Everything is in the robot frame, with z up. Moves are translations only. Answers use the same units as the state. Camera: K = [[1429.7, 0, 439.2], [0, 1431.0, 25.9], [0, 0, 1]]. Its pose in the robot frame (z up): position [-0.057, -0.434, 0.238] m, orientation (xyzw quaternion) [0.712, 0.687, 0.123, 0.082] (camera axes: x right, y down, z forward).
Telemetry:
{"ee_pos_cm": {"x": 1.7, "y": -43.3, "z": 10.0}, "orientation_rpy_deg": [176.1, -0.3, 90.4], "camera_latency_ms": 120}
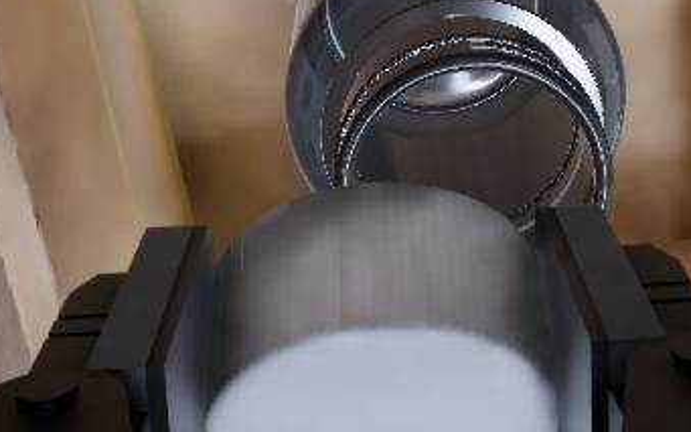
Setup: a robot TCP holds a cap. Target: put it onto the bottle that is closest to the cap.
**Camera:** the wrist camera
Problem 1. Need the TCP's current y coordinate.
-43.3 cm
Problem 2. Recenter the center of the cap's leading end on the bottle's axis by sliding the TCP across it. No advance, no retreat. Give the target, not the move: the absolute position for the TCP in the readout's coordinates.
{"x": 0.9, "y": -42.1, "z": 10.0}
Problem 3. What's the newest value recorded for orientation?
[176.1, -0.3, 90.4]
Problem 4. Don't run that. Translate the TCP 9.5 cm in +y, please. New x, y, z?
{"x": 1.7, "y": -33.8, "z": 10.0}
